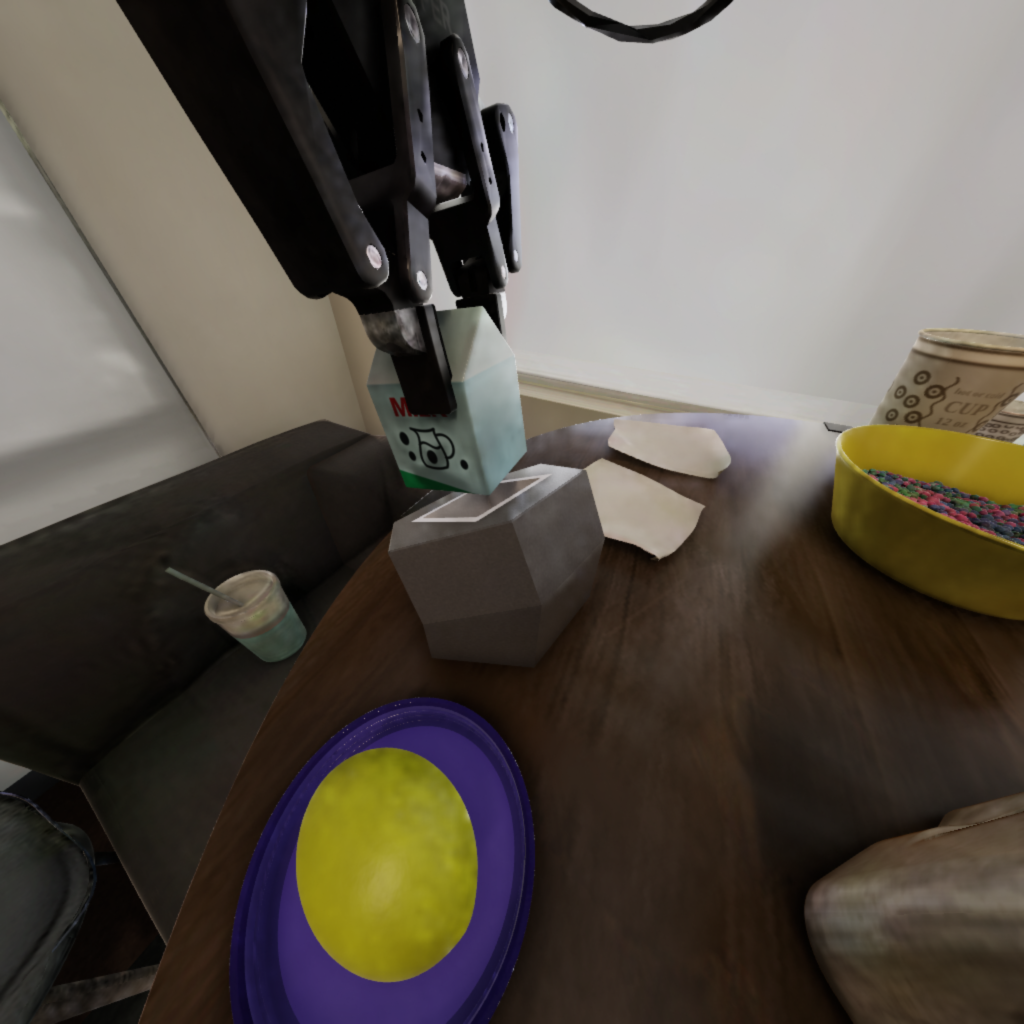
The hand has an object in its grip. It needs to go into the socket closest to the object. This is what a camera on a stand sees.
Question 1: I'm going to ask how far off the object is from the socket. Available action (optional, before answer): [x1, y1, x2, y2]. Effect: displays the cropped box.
[390, 360, 590, 560]
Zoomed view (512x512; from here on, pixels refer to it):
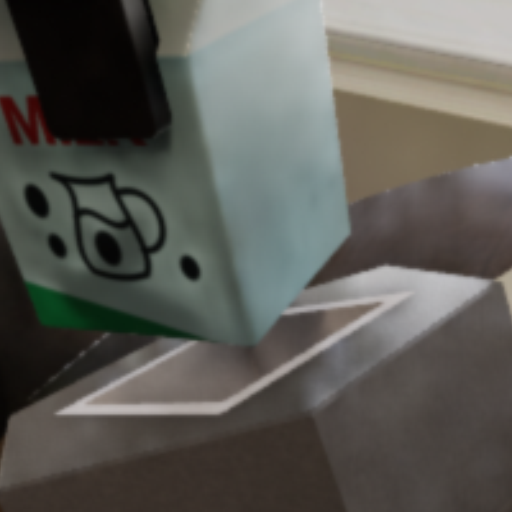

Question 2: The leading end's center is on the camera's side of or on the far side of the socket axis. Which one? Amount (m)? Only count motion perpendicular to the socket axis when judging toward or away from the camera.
Can't tell exactly from this view: somewhere between 0.009 m to the camera's side and 0.003 m to the far side. I'd look again from closer, or from another side.

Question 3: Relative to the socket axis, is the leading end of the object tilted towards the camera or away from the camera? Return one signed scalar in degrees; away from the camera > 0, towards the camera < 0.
19

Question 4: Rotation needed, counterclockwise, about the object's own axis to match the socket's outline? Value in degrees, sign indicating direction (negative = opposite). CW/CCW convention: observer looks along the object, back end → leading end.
-15

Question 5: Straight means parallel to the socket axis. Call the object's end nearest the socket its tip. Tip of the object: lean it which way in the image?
Right

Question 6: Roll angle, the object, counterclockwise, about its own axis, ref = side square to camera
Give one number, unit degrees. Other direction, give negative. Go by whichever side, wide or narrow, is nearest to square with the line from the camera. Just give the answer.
-35

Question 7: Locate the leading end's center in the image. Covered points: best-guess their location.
[203, 280]

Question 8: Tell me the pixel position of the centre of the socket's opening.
[231, 354]

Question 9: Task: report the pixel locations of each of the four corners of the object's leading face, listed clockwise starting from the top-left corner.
[40, 330], [163, 225], [352, 234], [257, 354]

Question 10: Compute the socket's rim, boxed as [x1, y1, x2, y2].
[79, 300, 387, 406]

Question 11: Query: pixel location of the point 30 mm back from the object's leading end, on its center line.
[170, 146]

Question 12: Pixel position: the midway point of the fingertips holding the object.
[199, 101]

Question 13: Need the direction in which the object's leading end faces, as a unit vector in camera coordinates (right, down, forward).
[0.15, 0.81, 0.57]

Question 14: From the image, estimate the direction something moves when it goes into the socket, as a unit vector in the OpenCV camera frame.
[0.32, 0.90, 0.28]

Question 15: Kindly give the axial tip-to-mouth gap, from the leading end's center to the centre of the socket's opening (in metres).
0.017 m

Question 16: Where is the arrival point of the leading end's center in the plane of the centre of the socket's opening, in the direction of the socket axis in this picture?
[231, 353]
